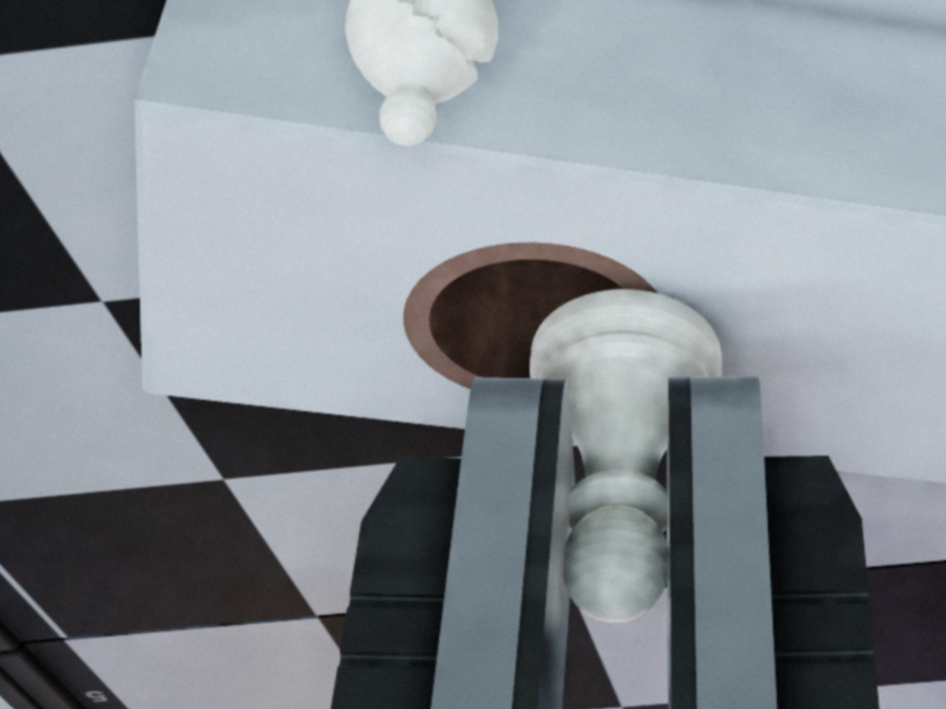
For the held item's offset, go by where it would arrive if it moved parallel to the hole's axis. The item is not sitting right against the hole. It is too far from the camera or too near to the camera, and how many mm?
Too far from the camera, by 1.8 mm.
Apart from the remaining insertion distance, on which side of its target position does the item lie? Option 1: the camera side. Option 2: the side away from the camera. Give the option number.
2
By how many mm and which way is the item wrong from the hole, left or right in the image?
7.7 mm right
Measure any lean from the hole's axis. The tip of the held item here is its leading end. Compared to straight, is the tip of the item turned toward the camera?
No
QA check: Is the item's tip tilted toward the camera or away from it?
The tip is tilted 6.6° away from the camera.
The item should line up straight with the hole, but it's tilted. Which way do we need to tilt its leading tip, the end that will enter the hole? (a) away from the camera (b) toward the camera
b
